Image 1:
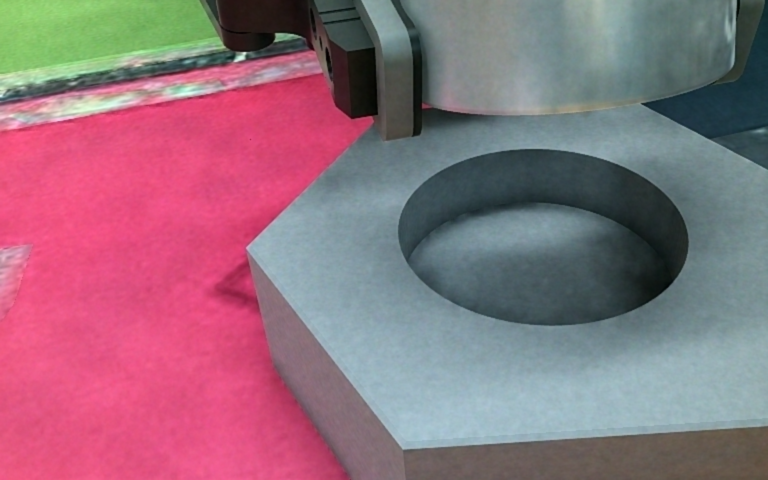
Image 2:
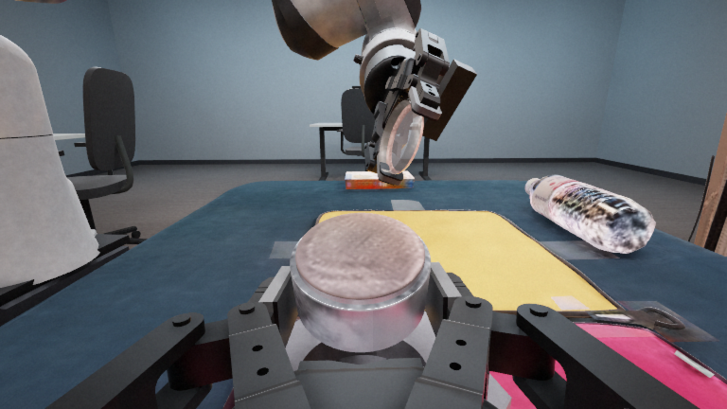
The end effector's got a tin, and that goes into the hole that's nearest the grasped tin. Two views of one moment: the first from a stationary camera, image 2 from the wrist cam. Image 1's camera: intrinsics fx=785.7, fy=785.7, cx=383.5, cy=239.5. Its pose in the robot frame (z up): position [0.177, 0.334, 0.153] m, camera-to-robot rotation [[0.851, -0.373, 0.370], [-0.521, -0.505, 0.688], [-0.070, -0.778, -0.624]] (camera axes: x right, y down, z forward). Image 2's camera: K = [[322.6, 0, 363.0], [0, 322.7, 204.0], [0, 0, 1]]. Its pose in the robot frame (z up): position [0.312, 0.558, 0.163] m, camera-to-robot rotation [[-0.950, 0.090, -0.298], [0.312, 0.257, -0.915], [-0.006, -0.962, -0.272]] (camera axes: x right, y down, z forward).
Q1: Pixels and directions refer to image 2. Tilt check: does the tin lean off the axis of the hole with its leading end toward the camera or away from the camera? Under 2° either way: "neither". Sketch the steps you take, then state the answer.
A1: Leading end at [361, 294]
20 mm back along its center line: [360, 262]
If it were straight, that would be at [360, 254]
The difference has a component of 5.7 px toward the camera
At about 1.0 px/mm, that's 5.7 / 1.0 = 5.7 mm
Its top leans asin(5.7 / 20) = 17° that way, so its leading end points away from the camera
=> away
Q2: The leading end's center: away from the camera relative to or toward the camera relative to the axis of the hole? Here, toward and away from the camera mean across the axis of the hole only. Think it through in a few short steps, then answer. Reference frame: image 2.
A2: Image 2: leading end at [361, 294], hole at [363, 373]
Image 1: leading end at [564, 75], hole at [539, 225]
Let g be the gap along the axis, d the offset away from image 2's camera, and s the offset to the right in image 2
s ≈ -0.8 mm
In image 2 it looks 31.8 mm out along the axis: 0.73 g + 0.69 d = 31.8
In image 1 it looks 28.4 mm out along the axis: 0.79 g - 0.55 d - 0.26 s = 28.4
Solving: g = 39.0 mm, d = 4.8 mm
=> away
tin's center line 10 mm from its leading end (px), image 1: [562, 20]
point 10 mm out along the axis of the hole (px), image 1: [541, 188]
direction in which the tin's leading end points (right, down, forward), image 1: [0.13, 0.92, 0.38]
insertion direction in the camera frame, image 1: [0.07, 0.78, 0.62]
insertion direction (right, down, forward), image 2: [0.01, 0.96, 0.27]
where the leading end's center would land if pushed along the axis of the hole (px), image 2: [361, 365]
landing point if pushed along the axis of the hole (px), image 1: [551, 237]
